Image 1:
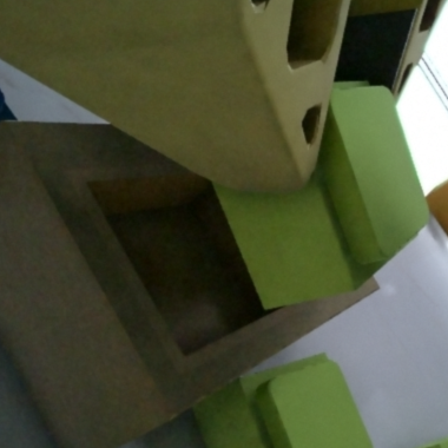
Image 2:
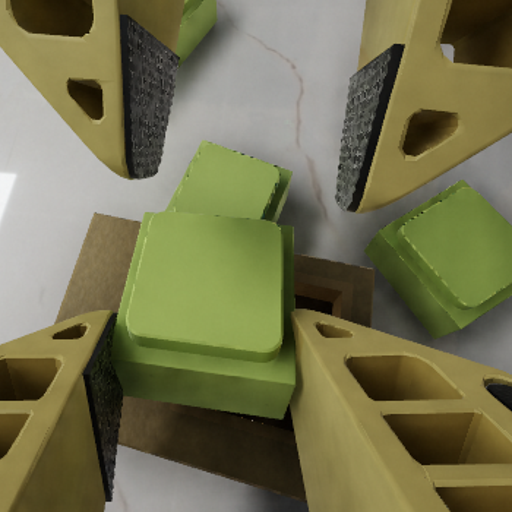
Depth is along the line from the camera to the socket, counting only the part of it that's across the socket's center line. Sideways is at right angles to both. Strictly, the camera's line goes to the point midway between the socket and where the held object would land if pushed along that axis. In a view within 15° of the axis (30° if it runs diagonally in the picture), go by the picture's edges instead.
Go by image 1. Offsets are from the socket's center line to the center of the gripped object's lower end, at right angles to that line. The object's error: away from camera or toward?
Away from the camera.

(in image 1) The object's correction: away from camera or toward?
Toward the camera.

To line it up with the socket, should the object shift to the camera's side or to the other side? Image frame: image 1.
the camera's side

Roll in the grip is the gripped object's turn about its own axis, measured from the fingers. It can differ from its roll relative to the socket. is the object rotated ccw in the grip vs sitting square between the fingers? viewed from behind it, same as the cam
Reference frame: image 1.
no

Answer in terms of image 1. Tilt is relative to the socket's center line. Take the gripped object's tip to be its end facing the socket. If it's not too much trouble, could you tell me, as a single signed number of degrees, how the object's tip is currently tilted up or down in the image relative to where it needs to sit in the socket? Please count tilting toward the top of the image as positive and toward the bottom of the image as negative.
+15°

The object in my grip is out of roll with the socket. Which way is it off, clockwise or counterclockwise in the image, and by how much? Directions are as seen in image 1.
Counterclockwise, by 7°.

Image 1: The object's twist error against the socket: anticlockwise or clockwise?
The twist error is anticlockwise.

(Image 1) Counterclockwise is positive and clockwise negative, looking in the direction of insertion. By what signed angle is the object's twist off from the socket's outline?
+7°
